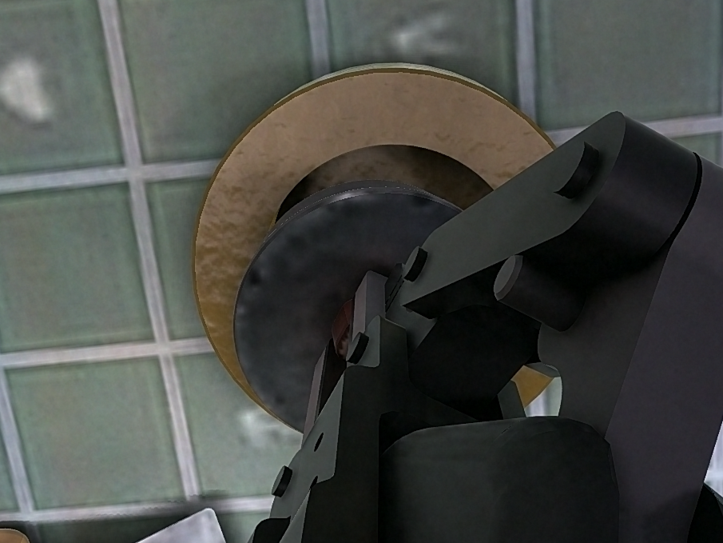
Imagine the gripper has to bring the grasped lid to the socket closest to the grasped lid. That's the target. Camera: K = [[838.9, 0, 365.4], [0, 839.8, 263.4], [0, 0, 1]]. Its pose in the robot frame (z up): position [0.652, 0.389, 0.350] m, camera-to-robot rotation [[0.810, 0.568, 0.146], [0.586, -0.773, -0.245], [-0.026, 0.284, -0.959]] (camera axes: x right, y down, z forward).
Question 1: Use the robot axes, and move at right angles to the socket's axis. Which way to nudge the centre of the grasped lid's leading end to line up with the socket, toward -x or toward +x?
+x
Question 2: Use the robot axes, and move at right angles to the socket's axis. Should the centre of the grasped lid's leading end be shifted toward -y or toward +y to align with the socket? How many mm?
5.2 mm +y
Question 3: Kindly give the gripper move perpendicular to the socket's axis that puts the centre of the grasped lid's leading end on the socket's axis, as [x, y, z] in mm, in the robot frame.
[3.1, 5.2, 0.0]
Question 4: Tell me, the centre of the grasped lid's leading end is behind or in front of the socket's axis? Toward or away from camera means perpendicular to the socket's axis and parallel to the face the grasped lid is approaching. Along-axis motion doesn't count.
behind
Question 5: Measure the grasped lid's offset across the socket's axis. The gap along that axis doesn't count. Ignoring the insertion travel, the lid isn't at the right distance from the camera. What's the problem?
It's too far from the camera.
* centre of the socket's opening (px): (392, 275)
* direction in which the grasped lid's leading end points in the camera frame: [-0.13, -0.40, 0.91]
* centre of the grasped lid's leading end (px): (367, 293)
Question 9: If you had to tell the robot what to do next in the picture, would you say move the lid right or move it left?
I'd say move it right.
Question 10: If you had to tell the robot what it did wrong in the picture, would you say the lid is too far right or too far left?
I'd say it's too far left.
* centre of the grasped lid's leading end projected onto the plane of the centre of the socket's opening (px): (368, 284)
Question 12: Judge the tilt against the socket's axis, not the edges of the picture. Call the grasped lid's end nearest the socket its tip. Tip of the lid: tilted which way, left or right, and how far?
9° to the left
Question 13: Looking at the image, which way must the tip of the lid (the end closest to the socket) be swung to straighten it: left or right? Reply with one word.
right
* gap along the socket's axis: 6.6 mm
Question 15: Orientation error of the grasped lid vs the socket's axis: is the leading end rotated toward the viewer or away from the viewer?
toward
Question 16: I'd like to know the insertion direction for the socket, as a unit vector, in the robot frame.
[0.00, 0.00, -1.00]
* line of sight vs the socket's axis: 17°
